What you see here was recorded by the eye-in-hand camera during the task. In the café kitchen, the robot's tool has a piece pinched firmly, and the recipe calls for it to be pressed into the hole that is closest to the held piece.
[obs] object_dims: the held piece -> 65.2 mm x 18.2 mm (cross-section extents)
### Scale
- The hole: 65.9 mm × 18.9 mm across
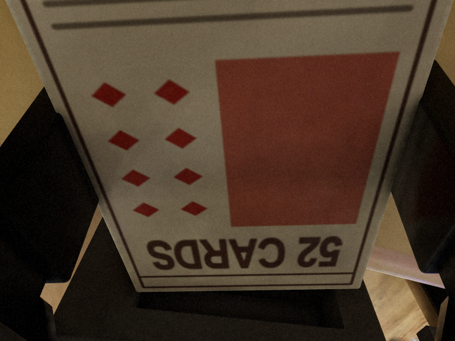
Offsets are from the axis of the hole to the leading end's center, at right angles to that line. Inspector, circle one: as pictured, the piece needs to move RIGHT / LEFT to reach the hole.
Right
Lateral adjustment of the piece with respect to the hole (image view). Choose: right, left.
Right
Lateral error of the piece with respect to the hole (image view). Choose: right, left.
Left
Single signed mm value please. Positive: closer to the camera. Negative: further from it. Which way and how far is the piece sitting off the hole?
-2.4
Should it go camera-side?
Yes.
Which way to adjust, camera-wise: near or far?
Near.
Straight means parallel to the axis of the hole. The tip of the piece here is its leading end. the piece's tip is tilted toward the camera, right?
no
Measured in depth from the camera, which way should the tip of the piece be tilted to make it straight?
Toward the camera
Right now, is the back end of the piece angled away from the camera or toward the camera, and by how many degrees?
Toward the camera, 7.4 degrees
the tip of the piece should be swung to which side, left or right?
left
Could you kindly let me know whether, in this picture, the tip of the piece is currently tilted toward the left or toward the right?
The tip is tilted toward the right.
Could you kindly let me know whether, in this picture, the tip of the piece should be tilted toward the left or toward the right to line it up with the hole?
The tip should be tilted toward the left.
